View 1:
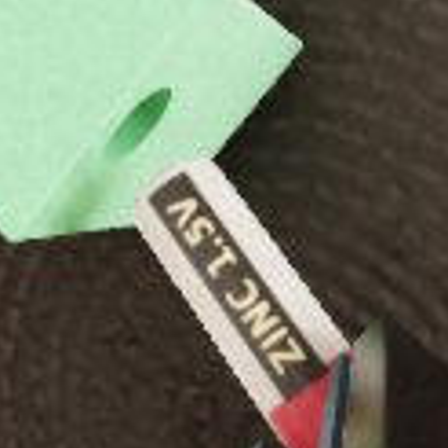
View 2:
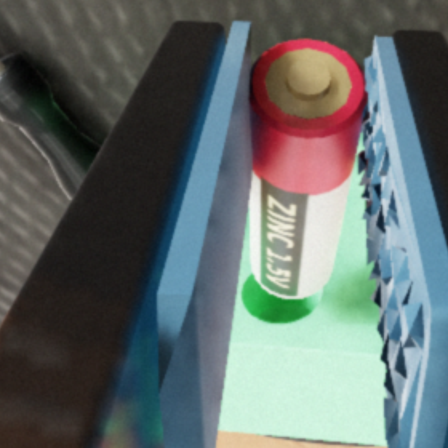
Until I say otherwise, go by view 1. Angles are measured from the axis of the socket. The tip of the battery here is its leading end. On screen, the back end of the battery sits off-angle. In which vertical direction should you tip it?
Up
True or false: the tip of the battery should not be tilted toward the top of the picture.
True
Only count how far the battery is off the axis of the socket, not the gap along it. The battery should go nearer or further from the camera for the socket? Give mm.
Further, 1.4 mm.
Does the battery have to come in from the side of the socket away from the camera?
No
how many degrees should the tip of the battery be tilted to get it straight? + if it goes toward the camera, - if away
+14.9°
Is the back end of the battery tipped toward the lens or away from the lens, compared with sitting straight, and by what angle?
Toward the lens, 14.9°
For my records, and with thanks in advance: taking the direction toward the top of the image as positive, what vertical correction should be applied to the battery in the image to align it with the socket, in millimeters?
+3.2 mm
